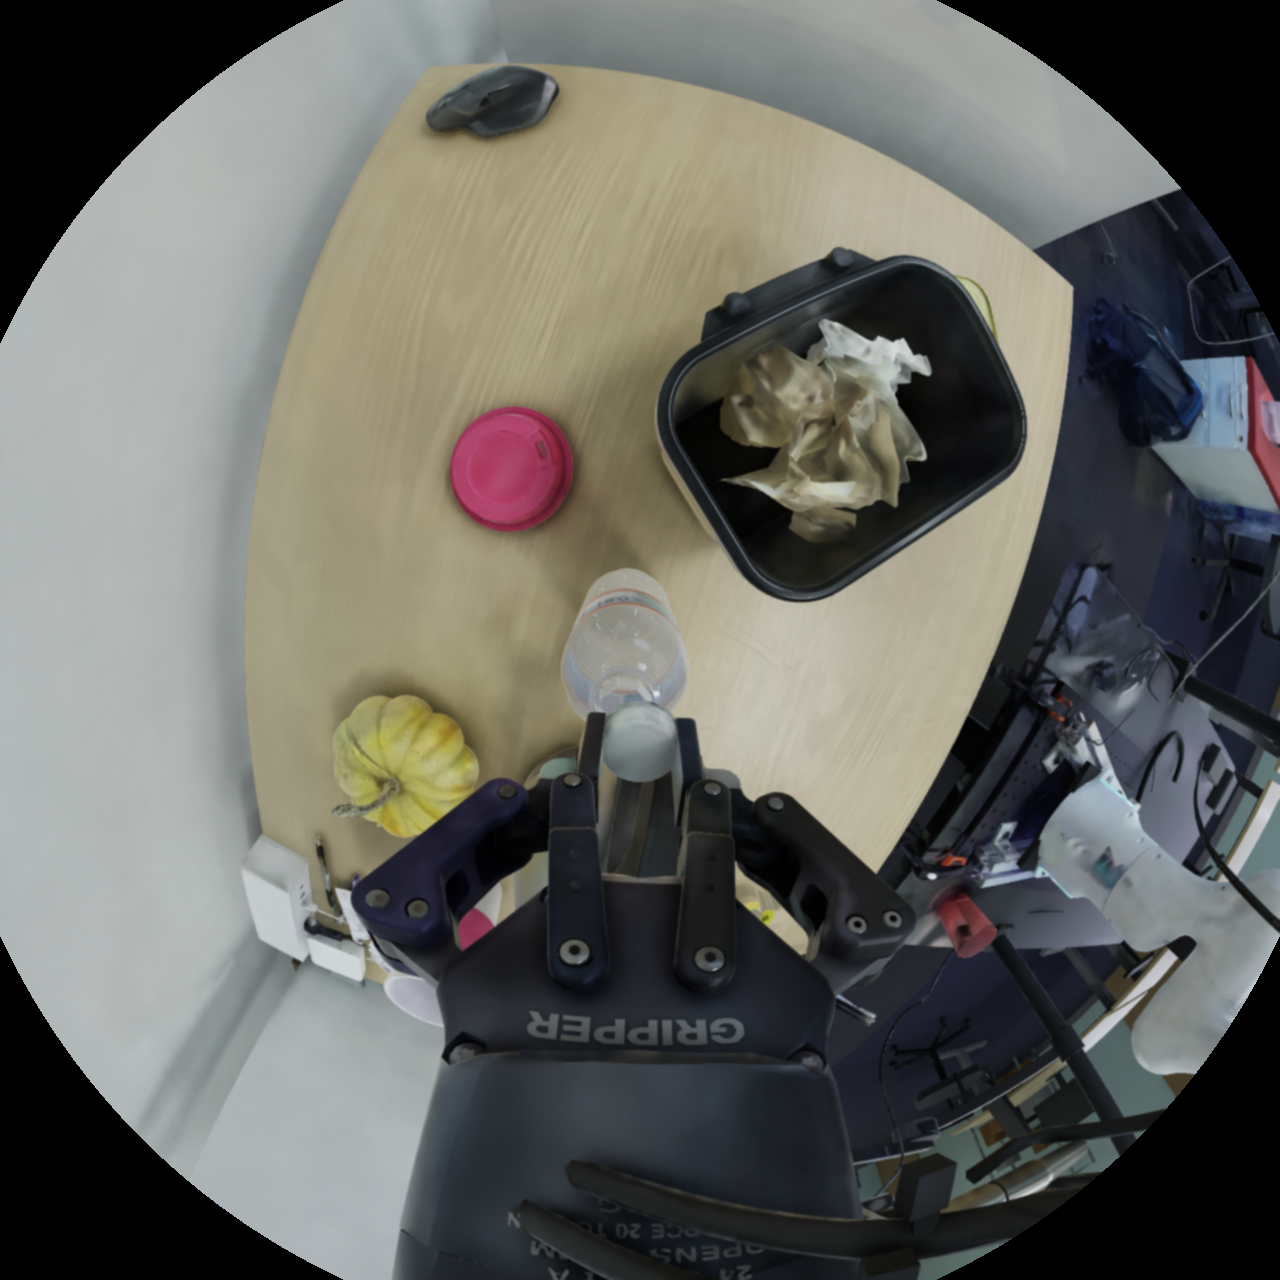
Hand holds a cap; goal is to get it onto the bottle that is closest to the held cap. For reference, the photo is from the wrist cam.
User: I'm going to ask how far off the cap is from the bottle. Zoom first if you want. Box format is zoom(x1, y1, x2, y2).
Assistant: zoom(540, 640, 710, 810)
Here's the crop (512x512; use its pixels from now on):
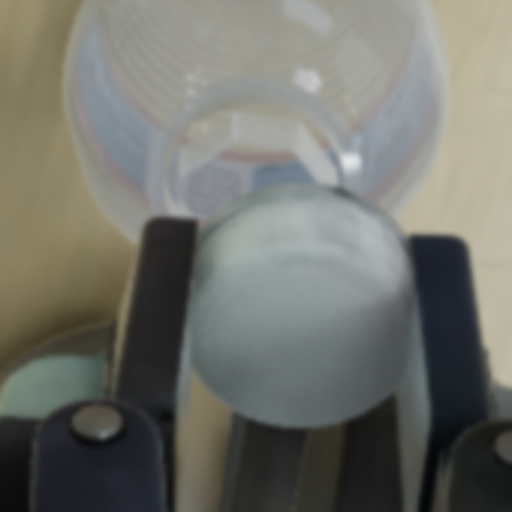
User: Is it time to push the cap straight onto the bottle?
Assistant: No. Swing the cap's tail end 6.9 degrees nearer to the camera, pivoting on its leading end. Move the cap 6.0 mm to the left. Then slide it straight on.
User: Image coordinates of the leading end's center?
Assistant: (301, 282)
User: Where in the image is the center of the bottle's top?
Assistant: (253, 212)
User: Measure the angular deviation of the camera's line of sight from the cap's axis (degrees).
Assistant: 34.6 degrees
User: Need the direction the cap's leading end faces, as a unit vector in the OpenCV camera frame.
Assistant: [0.00, -0.40, 0.92]
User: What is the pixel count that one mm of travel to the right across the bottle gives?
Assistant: 7.4
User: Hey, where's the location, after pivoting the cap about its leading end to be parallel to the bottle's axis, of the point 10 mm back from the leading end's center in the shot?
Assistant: (303, 321)
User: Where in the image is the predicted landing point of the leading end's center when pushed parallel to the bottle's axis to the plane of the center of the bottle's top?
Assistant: (298, 214)
